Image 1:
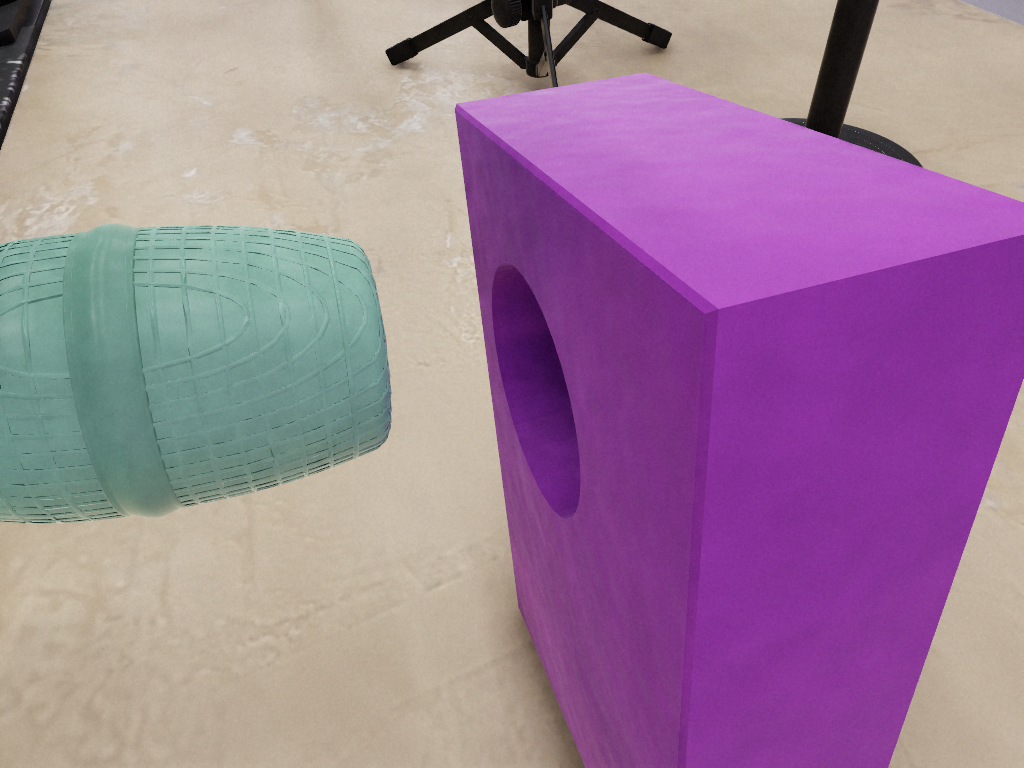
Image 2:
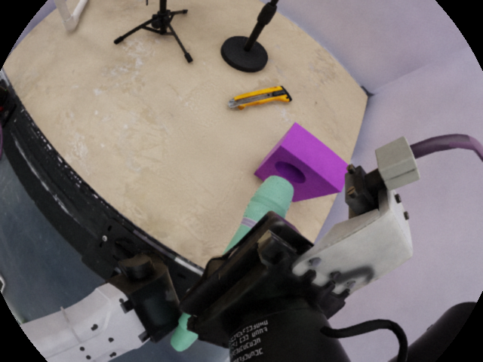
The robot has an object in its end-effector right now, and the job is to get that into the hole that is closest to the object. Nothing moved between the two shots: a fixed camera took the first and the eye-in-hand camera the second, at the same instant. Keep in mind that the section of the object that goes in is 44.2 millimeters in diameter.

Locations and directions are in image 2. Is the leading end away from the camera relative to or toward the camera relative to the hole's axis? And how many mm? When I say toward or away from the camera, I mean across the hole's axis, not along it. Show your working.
Image 2: leading end at (281, 183), hole at (290, 172)
Image 1: leading end at (379, 343), hole at (530, 391)
Let g be the gap along the axis, d the offset away from image 2's camera, and s the offset to the right in image 2
s ≈ -2.5 mm
In image 2 it looks 16.4 mm out along the axis: 0.91 g + 0.41 d = 16.4
In image 1 it looks -14.6 mm across the axis (down is positive): 0.93 d + 0.38 s = -14.6
Solving: g = 24.6 mm, d = -14.7 mm
=> toward, 14.7 mm
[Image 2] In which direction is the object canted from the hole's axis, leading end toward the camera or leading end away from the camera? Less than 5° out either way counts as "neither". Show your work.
If it were straight, the object would be seen about 70° from end-on
It's seen about 63° from end-on
Its tail end leans 70 - 63 = 7° toward the camera, so its leading end points away from the camera
=> away
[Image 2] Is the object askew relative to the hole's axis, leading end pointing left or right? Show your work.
Leading end at (281, 183)
50 mm back along its center line: (262, 217)
If it were straight, that would be at (260, 217)
The difference has a component of 1.6 px right
At about 0.87 px/mm, that's 1.6 / 0.87 = 1.8 mm
Its tail end leans asin(1.8 / 50) = 2° that way, so its leading end points left
=> left
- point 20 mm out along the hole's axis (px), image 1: (424, 418)
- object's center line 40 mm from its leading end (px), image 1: (125, 373)
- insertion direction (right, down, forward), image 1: [0.95, -0.24, 0.21]
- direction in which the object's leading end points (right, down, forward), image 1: [0.95, -0.14, 0.28]
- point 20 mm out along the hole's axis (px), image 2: (283, 184)
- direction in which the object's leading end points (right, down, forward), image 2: [0.52, -0.78, 0.36]
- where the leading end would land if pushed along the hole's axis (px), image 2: (290, 167)
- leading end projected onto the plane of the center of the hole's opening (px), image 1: (514, 311)
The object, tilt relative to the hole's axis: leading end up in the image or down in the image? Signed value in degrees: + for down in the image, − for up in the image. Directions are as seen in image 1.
6
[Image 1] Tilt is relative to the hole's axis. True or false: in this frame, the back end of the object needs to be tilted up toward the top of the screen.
False
